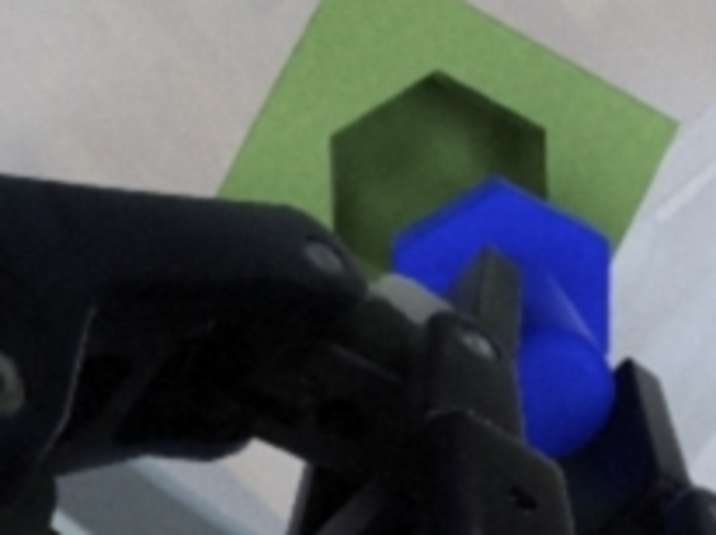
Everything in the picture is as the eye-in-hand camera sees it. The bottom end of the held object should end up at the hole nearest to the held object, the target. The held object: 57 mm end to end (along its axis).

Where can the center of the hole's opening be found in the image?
(440, 196)

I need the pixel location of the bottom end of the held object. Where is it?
(496, 288)

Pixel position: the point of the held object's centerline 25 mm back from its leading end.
(514, 329)

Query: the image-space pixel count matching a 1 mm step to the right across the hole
4.6

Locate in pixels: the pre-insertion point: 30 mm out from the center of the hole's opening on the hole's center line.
(457, 210)

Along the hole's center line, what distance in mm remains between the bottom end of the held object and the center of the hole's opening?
Can't tell exactly from nearly end-on: roughly 0 to 10 mm. A look from the side would help.

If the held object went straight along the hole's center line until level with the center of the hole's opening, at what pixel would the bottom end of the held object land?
(493, 284)

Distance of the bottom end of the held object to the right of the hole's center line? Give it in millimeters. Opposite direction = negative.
11.3

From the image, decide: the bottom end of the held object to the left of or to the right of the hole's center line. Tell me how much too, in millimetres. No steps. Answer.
11.3 mm right

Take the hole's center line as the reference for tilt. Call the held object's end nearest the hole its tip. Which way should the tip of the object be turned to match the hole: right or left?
Left

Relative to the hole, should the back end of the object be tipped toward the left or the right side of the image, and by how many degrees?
Toward the right side, 2 degrees

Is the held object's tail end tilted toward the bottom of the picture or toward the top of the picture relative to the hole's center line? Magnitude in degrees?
7° down

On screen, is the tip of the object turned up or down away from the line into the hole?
up

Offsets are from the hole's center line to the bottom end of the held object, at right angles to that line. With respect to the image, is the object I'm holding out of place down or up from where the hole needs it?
down

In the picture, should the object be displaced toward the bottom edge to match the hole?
No
